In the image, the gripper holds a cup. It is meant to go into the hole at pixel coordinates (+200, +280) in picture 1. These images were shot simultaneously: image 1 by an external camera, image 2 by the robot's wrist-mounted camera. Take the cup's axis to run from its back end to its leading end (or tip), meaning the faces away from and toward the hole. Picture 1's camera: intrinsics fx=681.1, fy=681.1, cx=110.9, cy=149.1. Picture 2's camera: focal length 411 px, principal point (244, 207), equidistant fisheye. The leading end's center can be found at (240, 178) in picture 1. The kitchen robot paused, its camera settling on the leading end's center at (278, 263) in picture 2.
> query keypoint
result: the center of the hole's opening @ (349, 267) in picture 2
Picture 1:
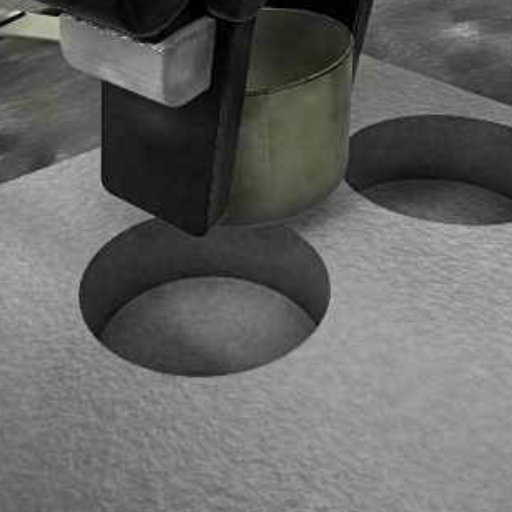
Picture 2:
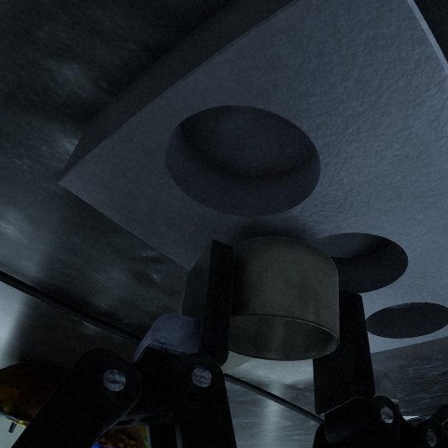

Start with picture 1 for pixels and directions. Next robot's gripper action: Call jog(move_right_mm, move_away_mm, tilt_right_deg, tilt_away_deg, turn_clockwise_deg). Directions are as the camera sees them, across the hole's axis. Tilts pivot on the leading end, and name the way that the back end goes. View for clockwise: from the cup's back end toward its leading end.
jog(-8.3, -24.7, 1, 0, 0)
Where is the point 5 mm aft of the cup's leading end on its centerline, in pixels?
(238, 156)
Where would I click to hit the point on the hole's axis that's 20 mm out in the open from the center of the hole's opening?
(191, 180)
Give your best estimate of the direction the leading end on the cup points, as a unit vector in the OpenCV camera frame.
[0.15, 0.87, 0.48]
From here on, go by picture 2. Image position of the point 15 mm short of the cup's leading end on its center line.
(274, 304)
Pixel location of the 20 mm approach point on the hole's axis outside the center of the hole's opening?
(350, 318)
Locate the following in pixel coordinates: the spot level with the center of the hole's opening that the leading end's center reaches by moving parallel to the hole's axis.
(279, 253)
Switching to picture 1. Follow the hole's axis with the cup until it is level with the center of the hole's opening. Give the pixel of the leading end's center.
(240, 196)
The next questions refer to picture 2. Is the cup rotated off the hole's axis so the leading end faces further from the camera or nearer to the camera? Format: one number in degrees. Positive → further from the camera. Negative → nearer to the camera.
-1
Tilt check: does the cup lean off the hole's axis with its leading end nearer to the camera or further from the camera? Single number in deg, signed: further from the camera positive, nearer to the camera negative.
-1
